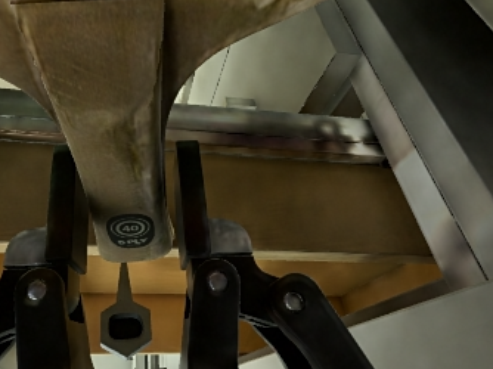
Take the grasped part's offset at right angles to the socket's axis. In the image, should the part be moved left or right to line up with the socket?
Left
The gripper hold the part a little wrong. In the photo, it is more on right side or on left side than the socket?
Right side
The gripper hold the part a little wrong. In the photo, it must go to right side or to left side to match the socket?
Left side
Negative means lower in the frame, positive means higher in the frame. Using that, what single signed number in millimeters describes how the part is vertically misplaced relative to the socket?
-4 mm
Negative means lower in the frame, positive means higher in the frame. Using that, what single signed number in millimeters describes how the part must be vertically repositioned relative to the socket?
+4 mm
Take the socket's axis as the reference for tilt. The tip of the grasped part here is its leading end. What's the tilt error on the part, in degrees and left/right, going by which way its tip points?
6° right
